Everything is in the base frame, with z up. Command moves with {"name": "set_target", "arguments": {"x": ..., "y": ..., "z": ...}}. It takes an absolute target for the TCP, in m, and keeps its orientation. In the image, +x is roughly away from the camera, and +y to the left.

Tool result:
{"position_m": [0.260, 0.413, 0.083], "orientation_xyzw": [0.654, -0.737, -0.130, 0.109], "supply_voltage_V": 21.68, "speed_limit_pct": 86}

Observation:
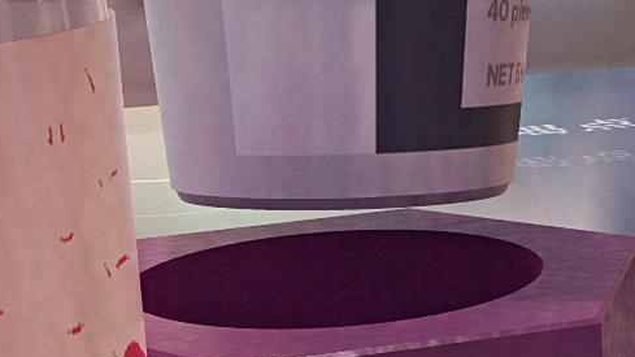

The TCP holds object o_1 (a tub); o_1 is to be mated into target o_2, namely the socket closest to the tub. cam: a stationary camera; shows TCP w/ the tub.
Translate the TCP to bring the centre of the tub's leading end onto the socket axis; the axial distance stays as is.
{"name": "set_target", "arguments": {"x": 0.249, "y": 0.415, "z": 0.083}}

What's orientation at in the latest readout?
[0.654, -0.737, -0.130, 0.109]
